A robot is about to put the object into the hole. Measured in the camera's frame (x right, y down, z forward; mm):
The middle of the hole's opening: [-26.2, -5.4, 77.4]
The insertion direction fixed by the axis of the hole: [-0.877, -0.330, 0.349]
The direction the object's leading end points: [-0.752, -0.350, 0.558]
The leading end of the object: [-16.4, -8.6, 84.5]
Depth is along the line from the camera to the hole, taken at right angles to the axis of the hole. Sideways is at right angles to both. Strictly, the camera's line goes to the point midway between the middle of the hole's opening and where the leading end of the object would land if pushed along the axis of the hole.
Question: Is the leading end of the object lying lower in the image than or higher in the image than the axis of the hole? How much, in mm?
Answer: 6.5 mm higher
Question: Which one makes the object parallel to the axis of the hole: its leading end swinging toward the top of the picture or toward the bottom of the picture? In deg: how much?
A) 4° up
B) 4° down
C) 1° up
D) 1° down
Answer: B
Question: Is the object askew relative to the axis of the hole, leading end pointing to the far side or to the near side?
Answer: far side
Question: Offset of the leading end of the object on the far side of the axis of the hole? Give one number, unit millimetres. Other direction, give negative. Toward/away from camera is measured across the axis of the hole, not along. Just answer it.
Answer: 9.4
